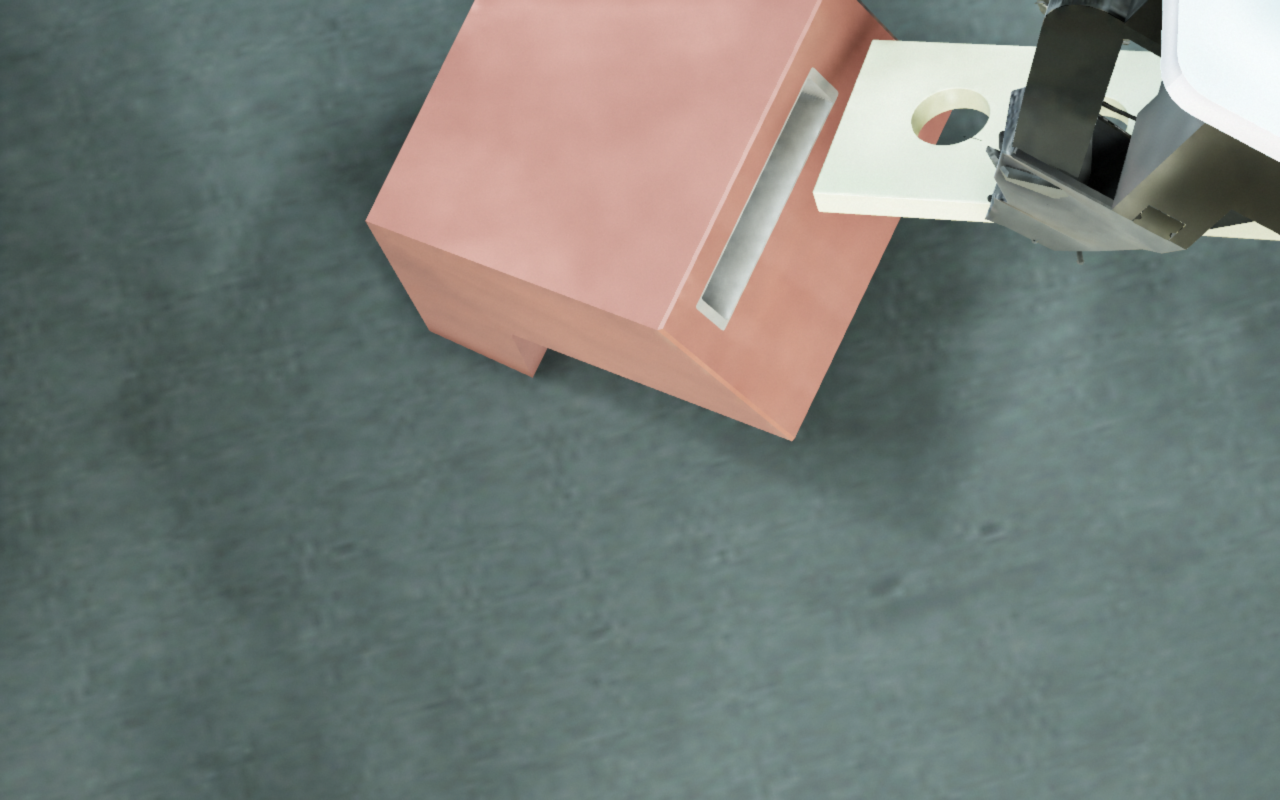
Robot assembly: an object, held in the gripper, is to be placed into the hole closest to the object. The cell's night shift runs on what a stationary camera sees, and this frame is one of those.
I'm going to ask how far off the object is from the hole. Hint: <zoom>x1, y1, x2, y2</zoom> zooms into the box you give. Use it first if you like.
<zoom>600, 0, 1160, 560</zoom>
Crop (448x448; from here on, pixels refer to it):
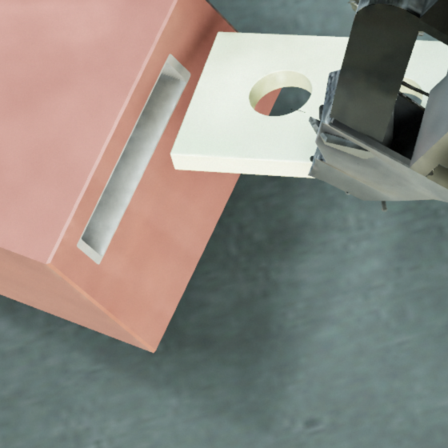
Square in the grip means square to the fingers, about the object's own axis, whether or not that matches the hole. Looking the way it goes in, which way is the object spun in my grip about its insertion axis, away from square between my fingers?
Clockwise
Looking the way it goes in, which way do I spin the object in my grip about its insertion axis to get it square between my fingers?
Counterclockwise
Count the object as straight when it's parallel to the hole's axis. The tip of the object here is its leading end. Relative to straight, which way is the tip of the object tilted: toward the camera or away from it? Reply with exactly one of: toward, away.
toward
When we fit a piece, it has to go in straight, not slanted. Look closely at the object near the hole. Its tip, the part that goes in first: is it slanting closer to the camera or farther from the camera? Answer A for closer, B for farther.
A
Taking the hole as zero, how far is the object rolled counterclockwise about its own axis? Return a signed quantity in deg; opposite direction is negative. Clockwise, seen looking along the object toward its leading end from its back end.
-23
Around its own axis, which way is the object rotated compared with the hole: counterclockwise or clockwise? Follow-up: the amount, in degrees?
Clockwise, 23°
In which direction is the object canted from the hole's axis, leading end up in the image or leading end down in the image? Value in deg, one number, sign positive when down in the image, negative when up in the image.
15
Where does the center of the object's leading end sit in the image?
x=196, y=99
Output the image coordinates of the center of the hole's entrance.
x=134, y=159
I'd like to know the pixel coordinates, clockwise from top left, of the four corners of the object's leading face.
x=217, y=30, x=222, y=47, x=174, y=170, x=169, y=153
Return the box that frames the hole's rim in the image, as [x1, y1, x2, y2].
[80, 61, 186, 256]
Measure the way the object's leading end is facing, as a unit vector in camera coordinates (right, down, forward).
[-0.92, -0.07, 0.38]
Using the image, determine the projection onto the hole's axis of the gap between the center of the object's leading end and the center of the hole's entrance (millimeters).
8 mm
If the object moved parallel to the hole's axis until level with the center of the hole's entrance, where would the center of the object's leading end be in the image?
x=156, y=86
